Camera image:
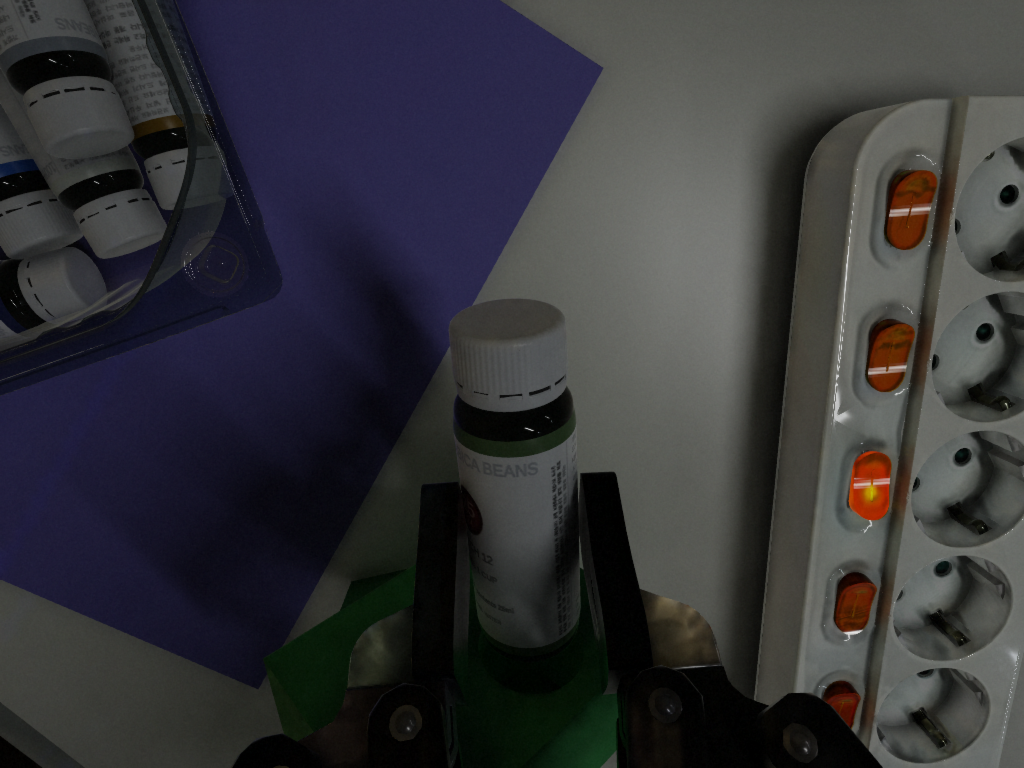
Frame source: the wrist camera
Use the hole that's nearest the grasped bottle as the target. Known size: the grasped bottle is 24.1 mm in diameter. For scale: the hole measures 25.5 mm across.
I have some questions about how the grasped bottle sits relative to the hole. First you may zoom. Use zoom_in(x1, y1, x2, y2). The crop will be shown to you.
zoom_in(290, 278, 780, 768)
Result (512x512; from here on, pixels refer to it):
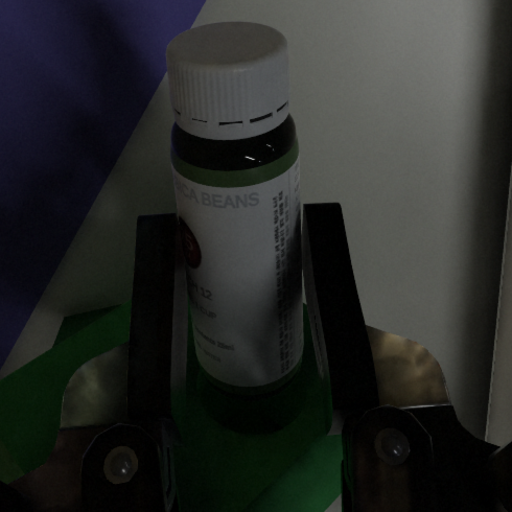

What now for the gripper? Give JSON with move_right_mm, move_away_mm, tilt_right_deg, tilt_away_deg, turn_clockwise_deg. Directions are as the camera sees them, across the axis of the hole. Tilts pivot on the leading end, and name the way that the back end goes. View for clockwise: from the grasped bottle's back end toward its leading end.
{"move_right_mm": 0.6, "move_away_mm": -1.7, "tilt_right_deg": 5, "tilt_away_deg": -2, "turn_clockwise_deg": 0}

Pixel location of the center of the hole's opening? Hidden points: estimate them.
(252, 383)

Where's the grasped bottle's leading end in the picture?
(250, 363)

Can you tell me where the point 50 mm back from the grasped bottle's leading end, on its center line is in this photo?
(237, 181)

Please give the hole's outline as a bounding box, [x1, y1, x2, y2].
[197, 338, 308, 434]

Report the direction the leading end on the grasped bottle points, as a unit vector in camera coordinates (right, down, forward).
[0.07, 0.88, 0.47]

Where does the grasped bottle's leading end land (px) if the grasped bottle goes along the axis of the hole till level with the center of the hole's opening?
(250, 376)

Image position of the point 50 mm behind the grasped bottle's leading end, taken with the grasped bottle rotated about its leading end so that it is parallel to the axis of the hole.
(259, 187)

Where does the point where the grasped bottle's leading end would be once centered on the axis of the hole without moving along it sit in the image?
(253, 369)

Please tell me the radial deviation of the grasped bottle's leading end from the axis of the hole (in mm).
1.8 mm

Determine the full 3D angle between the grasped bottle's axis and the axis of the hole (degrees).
5°
